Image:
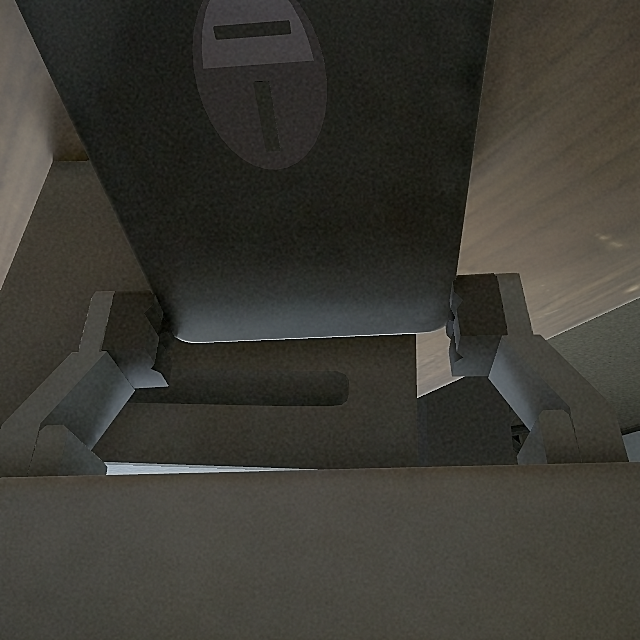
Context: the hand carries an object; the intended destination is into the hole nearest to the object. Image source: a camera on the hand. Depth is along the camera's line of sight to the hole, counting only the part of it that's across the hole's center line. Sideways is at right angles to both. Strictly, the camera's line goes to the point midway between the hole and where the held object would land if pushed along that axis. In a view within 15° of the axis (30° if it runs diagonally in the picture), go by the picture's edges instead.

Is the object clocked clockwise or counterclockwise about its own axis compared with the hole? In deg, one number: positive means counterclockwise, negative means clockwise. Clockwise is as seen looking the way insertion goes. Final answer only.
4
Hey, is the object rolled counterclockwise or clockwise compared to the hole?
Counterclockwise
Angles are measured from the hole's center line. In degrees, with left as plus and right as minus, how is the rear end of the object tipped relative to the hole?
-3°
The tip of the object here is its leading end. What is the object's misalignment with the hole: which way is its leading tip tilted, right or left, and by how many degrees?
Left, 3 degrees
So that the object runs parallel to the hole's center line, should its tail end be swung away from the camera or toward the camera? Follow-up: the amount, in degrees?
Toward, 5°
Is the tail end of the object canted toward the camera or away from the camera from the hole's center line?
Away
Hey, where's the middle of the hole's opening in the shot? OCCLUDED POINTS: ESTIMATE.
(209, 386)
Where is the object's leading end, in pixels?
(310, 333)
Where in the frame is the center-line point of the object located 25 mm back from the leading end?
(298, 265)
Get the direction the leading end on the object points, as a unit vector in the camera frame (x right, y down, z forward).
[0.09, 0.60, 0.80]
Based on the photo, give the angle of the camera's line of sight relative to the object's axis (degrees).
36°
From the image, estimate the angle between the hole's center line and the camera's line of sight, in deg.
30°
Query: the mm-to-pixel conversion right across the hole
3.9
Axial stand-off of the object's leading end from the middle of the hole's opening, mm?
12.0 mm
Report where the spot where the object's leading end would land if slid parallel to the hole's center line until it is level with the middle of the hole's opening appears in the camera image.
(315, 357)
